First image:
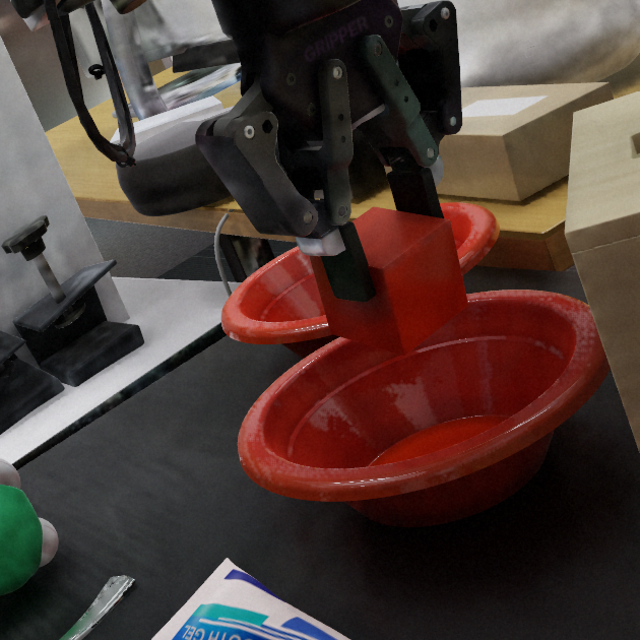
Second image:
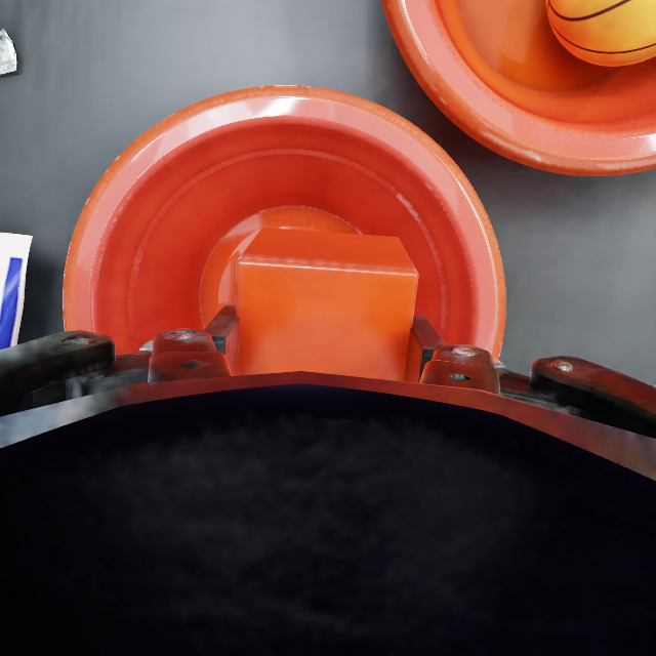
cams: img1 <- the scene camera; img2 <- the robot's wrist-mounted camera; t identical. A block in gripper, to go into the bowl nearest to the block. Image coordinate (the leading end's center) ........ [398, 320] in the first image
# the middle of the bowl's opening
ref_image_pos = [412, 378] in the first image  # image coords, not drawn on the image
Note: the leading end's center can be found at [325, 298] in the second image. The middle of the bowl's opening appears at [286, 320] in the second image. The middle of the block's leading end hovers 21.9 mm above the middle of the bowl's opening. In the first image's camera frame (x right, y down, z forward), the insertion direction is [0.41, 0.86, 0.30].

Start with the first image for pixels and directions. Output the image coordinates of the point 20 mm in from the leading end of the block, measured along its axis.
[389, 284]
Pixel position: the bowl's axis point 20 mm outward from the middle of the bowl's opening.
[397, 341]
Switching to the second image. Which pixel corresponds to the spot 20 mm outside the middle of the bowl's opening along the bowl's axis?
[281, 329]
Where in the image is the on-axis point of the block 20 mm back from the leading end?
[324, 318]
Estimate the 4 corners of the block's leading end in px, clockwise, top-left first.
[261, 226], [399, 236], [384, 363], [258, 355]
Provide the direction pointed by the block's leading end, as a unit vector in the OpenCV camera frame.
[0.02, -0.36, 0.93]
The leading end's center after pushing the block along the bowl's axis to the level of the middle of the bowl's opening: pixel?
[325, 291]
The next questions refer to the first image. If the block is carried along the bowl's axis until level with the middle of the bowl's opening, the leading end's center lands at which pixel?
[414, 360]
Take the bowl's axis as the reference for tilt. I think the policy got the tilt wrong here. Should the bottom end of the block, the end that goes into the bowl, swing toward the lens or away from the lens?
toward
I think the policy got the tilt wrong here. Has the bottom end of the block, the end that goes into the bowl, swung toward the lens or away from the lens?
away
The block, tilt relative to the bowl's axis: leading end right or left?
left
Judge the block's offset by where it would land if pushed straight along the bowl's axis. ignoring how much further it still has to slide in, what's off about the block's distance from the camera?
it's too far
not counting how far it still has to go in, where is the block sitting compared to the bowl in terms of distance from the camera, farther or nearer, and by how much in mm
farther, 19 mm
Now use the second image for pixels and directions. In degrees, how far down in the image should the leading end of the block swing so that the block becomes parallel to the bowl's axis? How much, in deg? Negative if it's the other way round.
11
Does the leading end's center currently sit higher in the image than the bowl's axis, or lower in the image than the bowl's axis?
higher
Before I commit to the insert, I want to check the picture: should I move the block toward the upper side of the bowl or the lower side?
Move it toward the lower side in the picture.
